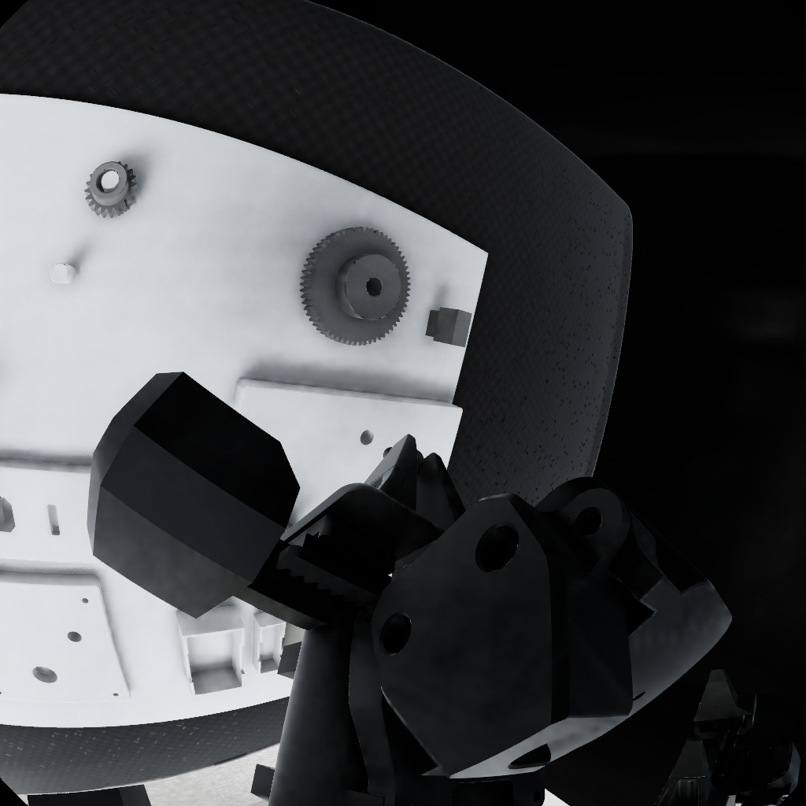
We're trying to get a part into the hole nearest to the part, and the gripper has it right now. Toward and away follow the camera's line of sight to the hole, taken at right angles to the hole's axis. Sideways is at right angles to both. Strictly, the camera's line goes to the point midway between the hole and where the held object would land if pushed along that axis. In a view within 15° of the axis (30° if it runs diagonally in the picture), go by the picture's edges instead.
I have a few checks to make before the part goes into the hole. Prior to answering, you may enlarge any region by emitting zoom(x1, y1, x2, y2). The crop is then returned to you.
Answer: zoom(320, 380, 420, 480)
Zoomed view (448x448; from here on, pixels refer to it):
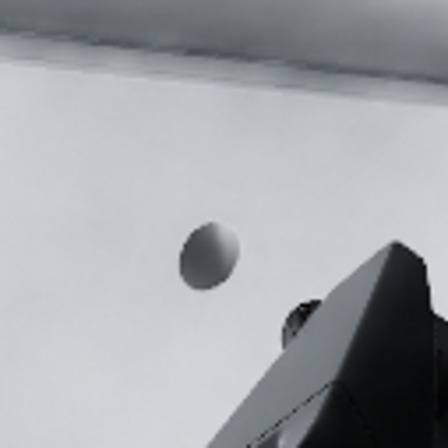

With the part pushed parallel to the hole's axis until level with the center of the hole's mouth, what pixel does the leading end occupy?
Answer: (203, 266)

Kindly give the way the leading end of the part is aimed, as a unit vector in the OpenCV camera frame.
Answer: [-0.38, 0.00, 0.92]

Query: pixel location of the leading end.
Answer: (312, 334)

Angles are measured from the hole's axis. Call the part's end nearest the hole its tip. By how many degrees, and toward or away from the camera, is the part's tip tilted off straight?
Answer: 22 degrees, away from the camera.

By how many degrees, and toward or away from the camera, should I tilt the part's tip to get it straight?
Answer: 22 degrees, toward the camera.

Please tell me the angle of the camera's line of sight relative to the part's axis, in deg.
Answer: 22°

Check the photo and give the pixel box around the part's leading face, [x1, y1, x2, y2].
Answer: [278, 299, 345, 370]

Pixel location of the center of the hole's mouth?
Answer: (210, 256)

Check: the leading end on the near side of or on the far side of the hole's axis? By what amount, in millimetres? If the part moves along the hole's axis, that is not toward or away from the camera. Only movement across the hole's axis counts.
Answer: 0 mm

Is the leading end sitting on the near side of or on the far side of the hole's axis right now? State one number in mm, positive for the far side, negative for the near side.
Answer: 0

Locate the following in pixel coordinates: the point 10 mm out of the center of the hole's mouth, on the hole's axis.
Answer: (255, 284)

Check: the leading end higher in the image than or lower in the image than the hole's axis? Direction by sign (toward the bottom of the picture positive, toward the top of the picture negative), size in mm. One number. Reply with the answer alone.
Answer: +2
